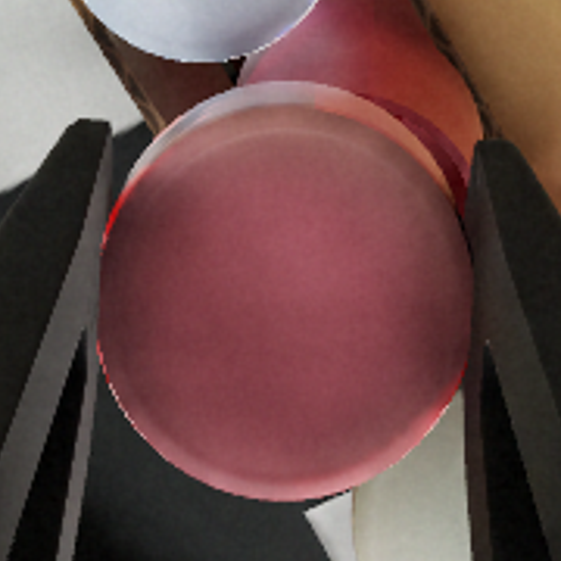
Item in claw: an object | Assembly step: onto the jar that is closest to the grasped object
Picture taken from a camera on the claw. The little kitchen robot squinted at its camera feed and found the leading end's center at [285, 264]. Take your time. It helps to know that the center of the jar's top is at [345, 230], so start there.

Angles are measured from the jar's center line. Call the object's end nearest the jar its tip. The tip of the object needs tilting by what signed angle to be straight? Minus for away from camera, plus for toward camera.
+9°
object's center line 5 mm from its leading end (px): [285, 285]
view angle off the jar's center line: 26°
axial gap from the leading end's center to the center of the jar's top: 6.6 mm
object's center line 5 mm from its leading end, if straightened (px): [280, 294]
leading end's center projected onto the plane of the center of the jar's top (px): [291, 228]
